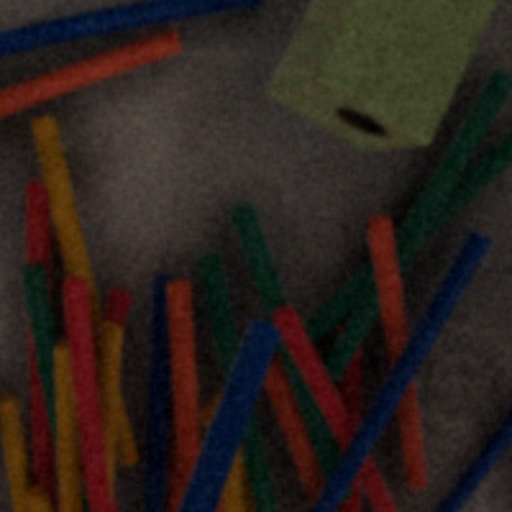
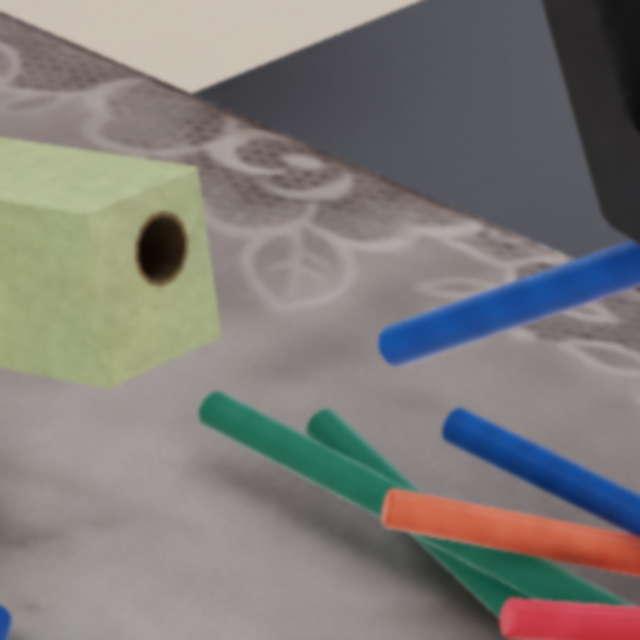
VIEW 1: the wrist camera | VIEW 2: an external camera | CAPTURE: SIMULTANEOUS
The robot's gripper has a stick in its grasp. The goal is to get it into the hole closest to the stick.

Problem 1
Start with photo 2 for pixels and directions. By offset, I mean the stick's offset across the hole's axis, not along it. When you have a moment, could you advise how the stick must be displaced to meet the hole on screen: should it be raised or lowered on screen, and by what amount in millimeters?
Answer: Raised, 6.4 mm

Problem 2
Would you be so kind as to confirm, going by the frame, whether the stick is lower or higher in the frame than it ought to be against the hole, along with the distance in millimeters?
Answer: Lower, 6.4 mm

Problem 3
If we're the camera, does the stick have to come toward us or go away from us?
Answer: toward us

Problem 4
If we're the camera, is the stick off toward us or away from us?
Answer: away from us

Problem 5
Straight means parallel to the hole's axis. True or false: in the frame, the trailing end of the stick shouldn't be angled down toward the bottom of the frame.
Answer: False

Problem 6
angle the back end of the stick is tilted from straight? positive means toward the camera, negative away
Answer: +13°

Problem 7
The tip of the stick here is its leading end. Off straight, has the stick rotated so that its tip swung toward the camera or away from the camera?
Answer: Away from the camera
